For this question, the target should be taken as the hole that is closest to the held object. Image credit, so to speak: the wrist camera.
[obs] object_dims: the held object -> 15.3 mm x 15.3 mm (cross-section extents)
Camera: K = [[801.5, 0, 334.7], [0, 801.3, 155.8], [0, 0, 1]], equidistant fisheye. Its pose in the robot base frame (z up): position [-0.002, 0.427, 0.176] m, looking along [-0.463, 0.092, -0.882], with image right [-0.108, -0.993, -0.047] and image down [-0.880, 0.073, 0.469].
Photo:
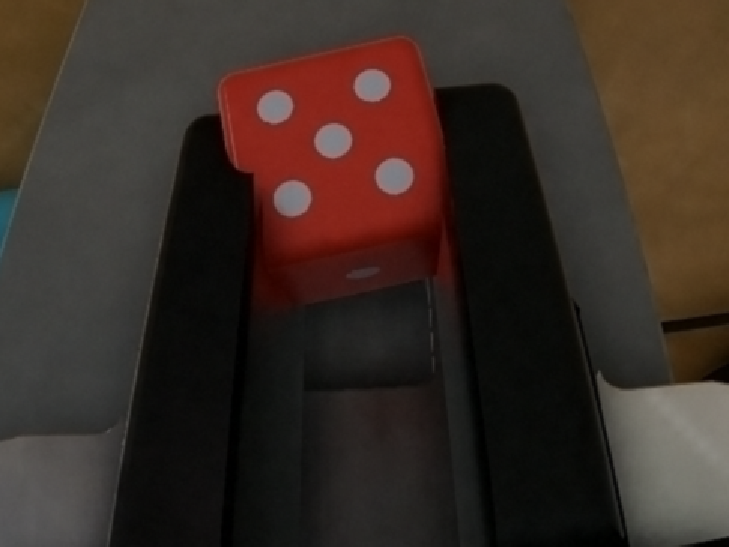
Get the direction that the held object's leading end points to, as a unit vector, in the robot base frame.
[-0.77, 0.02, -0.64]
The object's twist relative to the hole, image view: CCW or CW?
CCW
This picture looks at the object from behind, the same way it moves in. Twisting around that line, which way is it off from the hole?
Counterclockwise.
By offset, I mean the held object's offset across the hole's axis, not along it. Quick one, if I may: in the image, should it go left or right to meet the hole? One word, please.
left
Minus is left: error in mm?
2.4 mm
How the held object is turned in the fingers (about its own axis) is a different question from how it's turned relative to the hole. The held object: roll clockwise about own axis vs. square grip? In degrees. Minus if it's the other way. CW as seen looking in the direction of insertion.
-8
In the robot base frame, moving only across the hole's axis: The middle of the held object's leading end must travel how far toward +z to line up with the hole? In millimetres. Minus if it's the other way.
0.2
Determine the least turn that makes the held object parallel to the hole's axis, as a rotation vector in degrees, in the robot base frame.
[0, 20, 1]
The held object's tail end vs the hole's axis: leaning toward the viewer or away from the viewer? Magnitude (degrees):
Toward, 19°
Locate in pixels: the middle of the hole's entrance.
x=343, y=311
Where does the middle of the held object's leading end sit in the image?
x=350, y=210
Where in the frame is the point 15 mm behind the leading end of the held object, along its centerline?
x=333, y=142
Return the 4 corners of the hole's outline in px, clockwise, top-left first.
x=262, y=245, x=425, y=235, x=435, y=384, x=252, y=393
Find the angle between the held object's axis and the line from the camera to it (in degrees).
19°
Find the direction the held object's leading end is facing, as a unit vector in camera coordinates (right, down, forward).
[0.09, 0.37, 0.92]
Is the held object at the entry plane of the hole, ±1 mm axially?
No
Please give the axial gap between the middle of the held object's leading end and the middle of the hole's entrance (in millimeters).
16.5 mm
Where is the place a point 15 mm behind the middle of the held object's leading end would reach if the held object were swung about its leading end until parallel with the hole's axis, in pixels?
x=328, y=83
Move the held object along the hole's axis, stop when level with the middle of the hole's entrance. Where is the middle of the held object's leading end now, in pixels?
x=366, y=307
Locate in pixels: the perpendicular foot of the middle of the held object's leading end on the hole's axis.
x=322, y=214
